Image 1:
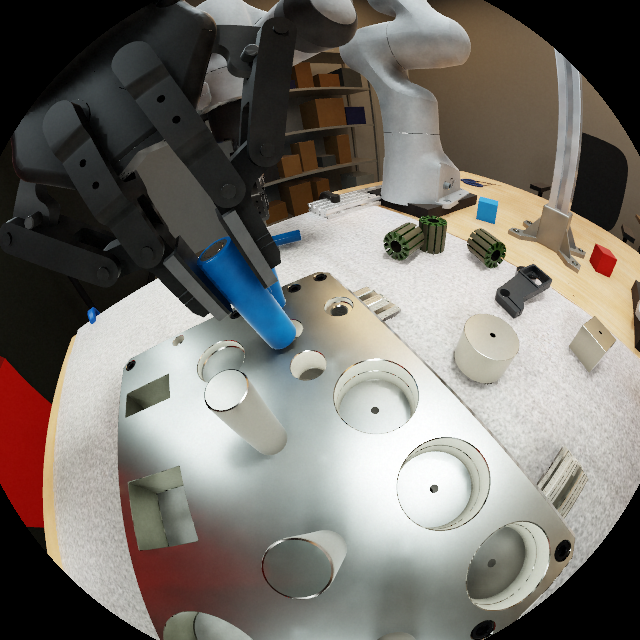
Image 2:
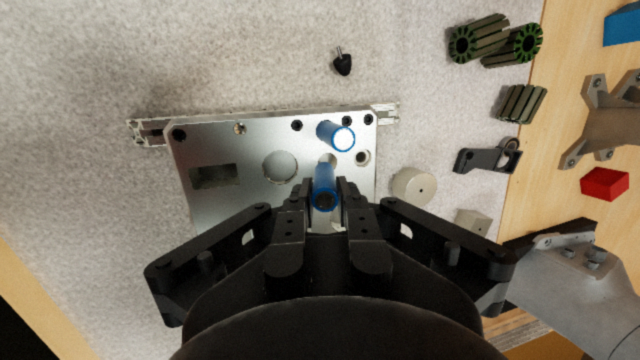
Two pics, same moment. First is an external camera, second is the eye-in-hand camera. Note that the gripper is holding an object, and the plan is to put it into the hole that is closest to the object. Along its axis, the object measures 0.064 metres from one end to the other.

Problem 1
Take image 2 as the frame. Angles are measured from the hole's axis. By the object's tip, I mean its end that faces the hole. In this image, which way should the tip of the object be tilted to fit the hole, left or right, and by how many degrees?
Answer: Left, 14 degrees
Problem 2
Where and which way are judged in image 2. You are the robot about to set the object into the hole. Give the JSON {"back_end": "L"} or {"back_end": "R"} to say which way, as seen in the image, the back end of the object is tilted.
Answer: {"back_end": "L"}
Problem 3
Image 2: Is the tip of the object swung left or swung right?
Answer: It's swung right.
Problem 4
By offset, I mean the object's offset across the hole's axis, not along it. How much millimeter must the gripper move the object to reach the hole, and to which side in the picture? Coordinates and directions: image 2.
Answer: 4.2 mm to the right
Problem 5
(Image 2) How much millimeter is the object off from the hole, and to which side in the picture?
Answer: 4.2 mm to the left
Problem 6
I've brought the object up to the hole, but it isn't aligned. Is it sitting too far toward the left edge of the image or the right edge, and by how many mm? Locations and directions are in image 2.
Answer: The left edge, 4.2 mm
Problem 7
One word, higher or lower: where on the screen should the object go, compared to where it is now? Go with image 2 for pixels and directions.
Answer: higher
